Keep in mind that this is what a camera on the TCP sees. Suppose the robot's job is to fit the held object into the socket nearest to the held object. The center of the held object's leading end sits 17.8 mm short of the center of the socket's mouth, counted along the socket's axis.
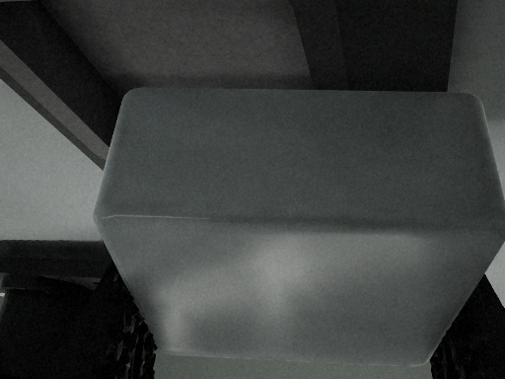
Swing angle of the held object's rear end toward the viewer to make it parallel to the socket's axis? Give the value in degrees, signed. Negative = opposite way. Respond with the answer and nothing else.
-14

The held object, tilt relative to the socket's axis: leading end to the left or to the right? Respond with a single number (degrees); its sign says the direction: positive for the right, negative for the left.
-4

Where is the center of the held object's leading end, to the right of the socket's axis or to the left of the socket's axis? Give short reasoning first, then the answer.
Leading end at (295,194), socket at (176,94)
Gap along the axis ≈ 17.8 mm
Pushed straight in, it lands at (306,117)
Its miss has a component of 132.5 px to the right
Scale that way ≈ 4.71 px/mm
Offset = 132.5 / 4.71 = 28.1 mm
Answer: right

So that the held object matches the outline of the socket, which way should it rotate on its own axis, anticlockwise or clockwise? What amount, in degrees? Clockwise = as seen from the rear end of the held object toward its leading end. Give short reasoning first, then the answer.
Across its leading end, its midline runs from (150,190) to (445,198)
Matched to the socket, that would run from (157,204) to (449,183)
So it's rolled about 10° clockwise
Answer: anticlockwise, 10 deg

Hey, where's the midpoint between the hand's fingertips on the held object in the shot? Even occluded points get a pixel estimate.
(294,244)

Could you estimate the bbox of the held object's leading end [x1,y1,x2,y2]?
[116, 85, 490, 268]

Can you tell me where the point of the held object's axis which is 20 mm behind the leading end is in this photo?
(293,285)

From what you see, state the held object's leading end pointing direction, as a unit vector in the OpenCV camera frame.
[0.06, -0.82, 0.57]

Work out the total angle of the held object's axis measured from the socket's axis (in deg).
15 deg
